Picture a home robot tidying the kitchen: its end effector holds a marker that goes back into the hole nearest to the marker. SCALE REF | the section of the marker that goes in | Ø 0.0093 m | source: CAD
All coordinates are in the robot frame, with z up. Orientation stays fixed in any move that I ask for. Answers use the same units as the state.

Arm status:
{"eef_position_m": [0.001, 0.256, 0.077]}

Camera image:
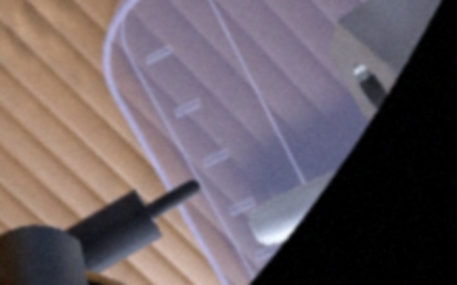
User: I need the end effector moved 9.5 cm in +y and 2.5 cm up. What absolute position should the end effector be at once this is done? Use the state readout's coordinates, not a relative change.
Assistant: [0.001, 0.351, 0.102]
